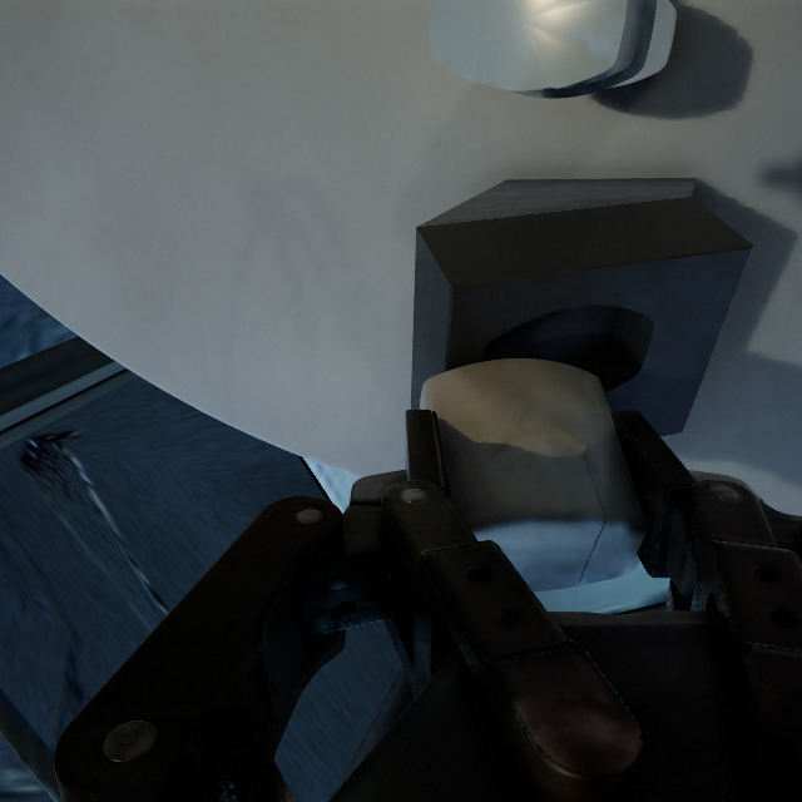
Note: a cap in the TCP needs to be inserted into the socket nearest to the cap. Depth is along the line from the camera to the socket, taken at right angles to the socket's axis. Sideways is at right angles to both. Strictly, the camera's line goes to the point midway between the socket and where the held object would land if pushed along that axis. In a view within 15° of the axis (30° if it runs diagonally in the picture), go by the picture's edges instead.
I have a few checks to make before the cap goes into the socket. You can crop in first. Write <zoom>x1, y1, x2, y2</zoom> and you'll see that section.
<zoom>320, 180, 800, 660</zoom>
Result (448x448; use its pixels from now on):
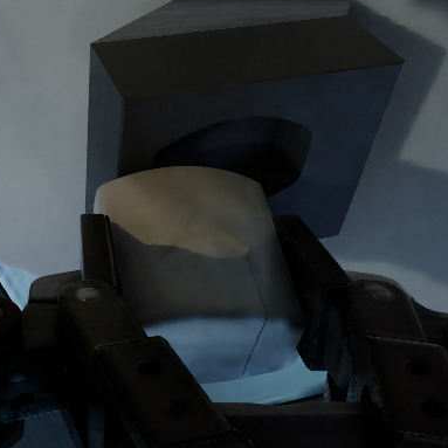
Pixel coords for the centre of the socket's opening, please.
(230, 168)
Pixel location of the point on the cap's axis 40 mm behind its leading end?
(201, 332)
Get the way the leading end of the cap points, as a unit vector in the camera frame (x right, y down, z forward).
[-0.04, -0.72, 0.69]
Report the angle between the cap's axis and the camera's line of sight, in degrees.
48°
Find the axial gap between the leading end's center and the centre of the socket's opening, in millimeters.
6 mm
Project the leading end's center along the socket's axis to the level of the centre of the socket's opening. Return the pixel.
(168, 192)
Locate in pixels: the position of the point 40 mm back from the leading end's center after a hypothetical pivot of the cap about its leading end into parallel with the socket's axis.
(240, 318)
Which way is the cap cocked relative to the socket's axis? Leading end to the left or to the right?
Right
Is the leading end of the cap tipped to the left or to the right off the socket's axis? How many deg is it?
Right, 13°
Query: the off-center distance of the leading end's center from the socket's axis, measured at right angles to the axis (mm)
18 mm
